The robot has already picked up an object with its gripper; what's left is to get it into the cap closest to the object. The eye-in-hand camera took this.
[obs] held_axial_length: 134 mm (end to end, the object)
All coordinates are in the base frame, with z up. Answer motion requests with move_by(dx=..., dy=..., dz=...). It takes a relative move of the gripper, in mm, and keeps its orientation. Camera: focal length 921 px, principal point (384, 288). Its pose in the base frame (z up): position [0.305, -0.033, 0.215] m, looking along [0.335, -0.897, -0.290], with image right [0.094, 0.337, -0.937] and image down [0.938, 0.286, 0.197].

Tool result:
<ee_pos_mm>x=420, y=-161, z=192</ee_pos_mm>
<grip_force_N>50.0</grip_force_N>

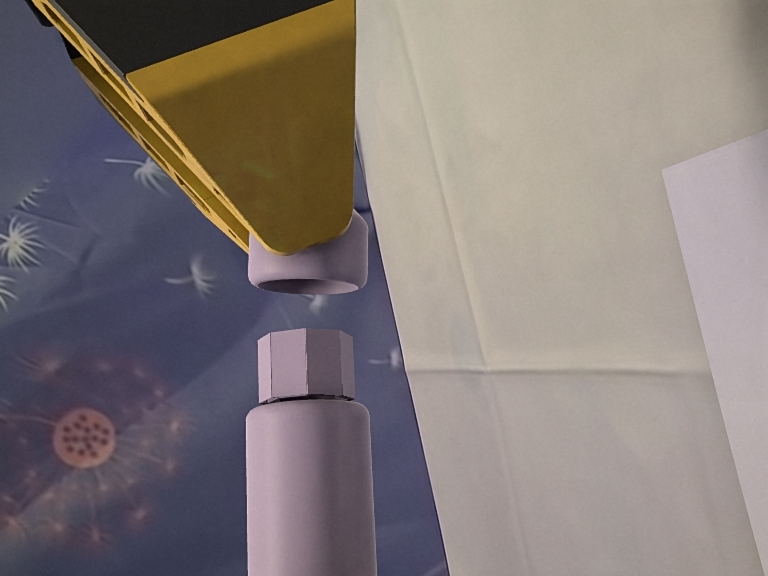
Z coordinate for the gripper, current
192 mm
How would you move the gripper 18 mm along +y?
move_by(dx=0, dy=18, dz=0)
